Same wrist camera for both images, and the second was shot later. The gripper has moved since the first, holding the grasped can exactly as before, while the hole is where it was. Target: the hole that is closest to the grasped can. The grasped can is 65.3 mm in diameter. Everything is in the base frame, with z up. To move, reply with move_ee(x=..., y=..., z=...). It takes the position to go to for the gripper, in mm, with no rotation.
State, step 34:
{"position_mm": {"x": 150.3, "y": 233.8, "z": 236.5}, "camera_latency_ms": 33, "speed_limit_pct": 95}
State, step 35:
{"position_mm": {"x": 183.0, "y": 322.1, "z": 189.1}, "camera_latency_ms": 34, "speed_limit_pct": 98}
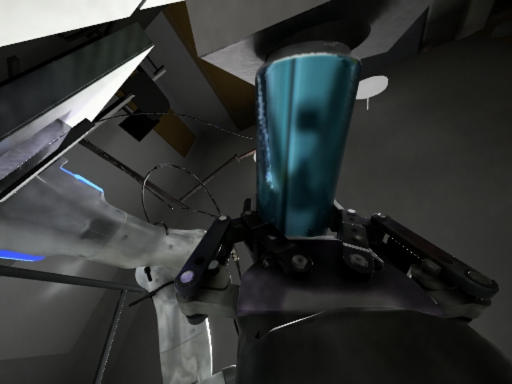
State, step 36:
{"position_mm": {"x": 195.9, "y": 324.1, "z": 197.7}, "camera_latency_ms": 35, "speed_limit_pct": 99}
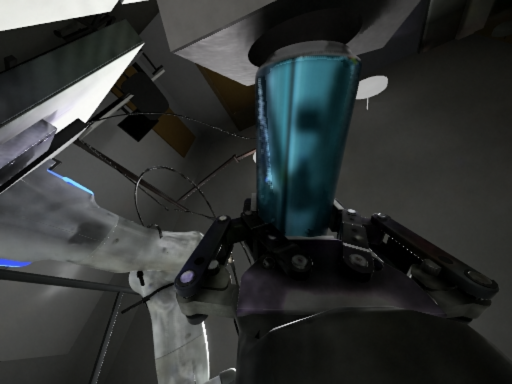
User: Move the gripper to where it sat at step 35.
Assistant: move_ee(x=183.0, y=322.1, z=189.1)
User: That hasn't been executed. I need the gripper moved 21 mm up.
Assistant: move_ee(x=195.9, y=324.1, z=218.7)
